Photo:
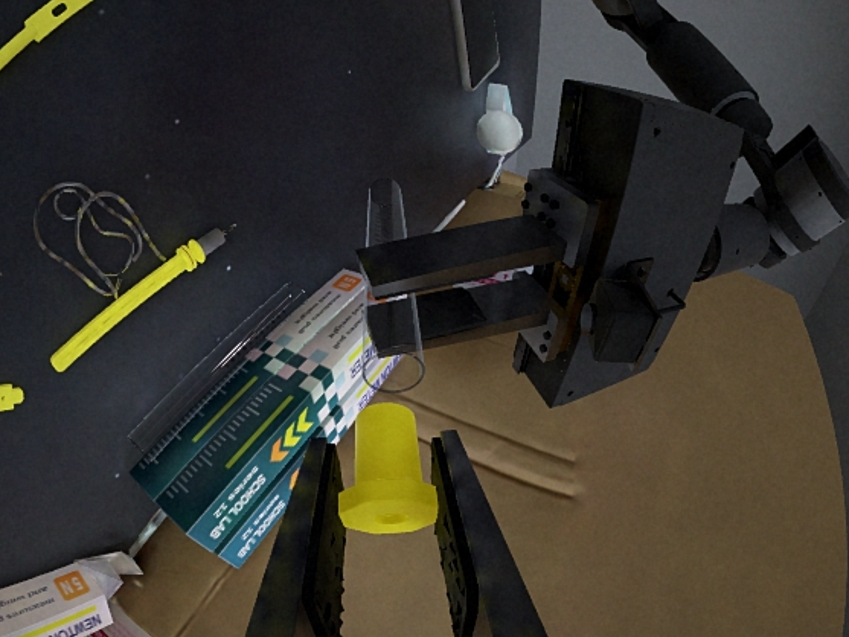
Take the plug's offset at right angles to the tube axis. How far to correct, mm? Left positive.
-2.9 mm

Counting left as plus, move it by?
-2.9 mm

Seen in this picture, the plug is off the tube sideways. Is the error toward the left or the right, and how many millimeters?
Toward the left, 2.9 mm
